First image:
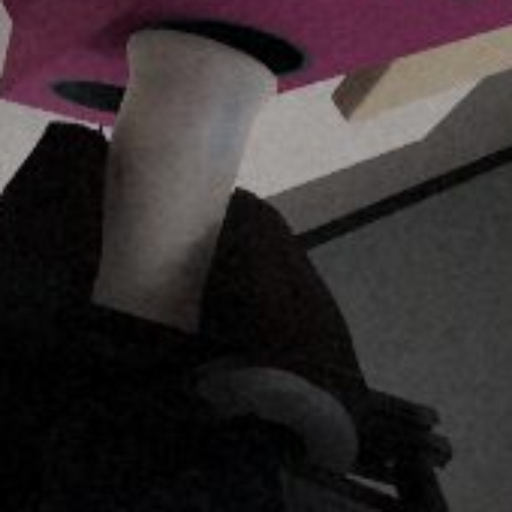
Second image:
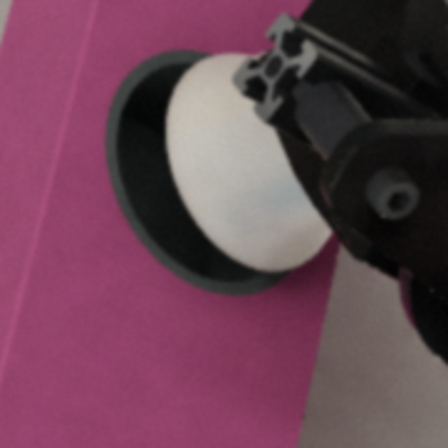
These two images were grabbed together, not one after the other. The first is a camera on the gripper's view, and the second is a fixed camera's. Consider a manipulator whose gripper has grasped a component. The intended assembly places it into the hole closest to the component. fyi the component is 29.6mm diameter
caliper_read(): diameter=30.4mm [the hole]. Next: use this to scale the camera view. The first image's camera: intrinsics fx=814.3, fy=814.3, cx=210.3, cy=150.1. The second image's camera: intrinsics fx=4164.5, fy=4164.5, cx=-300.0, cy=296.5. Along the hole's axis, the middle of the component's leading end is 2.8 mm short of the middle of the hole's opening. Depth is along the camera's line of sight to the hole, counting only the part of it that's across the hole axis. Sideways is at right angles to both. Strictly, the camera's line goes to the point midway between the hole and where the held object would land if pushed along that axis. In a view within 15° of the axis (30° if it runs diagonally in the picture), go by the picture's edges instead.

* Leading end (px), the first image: [204, 61]
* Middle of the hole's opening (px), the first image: [224, 50]
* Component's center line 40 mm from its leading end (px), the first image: [140, 263]
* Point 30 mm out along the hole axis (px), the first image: [198, 203]
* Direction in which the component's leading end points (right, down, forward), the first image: [0.29, -0.94, 0.19]
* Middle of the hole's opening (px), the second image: [211, 171]
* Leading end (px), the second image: [245, 165]
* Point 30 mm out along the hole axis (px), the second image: [356, 94]
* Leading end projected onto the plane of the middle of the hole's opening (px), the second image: [232, 172]
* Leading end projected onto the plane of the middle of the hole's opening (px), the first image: [206, 47]
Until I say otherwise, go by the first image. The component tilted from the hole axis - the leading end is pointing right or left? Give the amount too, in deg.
Right, 7°
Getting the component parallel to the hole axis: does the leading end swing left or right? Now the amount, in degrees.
Left, 7°
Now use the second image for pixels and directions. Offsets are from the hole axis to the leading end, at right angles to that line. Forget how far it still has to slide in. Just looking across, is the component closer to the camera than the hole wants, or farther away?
farther away
